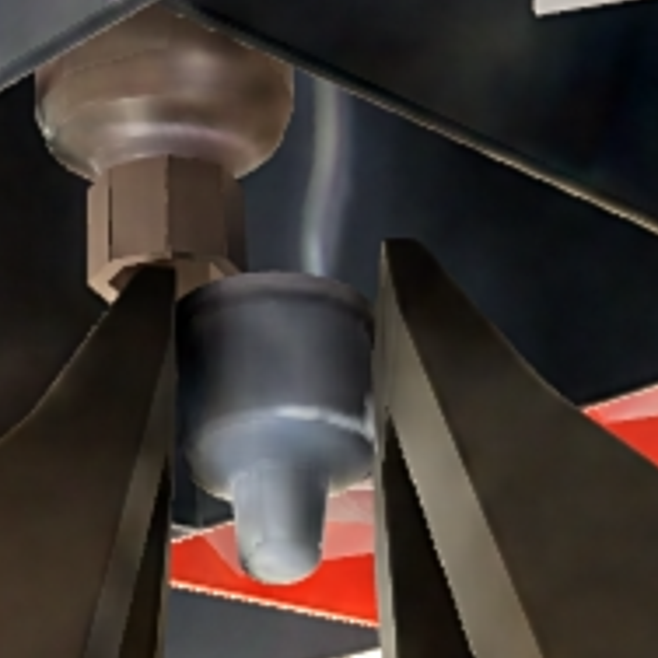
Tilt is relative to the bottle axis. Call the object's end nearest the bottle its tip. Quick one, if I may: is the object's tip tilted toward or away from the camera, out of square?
Away

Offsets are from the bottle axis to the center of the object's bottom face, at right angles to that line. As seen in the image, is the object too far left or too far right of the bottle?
Too far right

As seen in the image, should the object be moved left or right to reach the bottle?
Left

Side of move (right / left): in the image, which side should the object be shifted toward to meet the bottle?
Left

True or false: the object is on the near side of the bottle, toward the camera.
False
